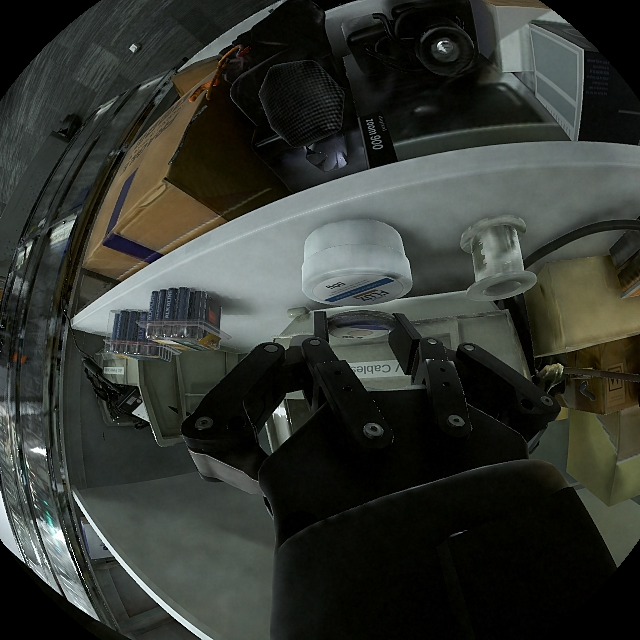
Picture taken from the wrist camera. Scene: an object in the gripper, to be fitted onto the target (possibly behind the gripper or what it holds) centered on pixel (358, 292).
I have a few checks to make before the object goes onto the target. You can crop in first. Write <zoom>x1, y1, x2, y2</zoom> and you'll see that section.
<zoom>230, 220, 440, 430</zoom>
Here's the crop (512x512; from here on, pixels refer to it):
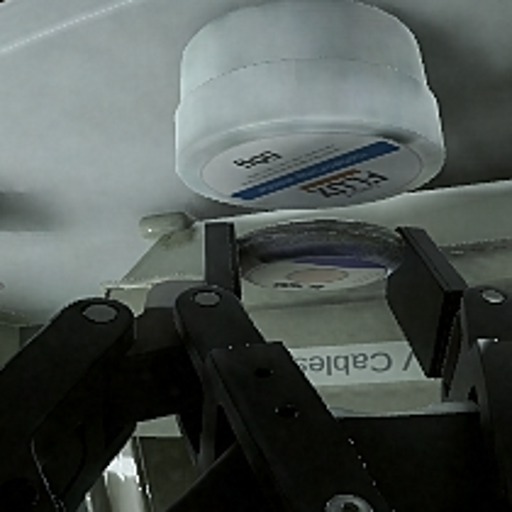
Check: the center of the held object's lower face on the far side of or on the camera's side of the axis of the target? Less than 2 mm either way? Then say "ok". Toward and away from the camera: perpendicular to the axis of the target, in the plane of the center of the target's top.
Far side
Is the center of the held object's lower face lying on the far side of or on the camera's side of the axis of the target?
Far side
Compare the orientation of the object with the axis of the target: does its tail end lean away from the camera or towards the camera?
Towards
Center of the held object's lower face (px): [315, 233]
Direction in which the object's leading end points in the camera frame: [0.00, -0.96, 0.28]
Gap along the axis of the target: 8 mm
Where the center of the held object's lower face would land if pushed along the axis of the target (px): [313, 204]
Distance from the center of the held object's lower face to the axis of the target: 21 mm
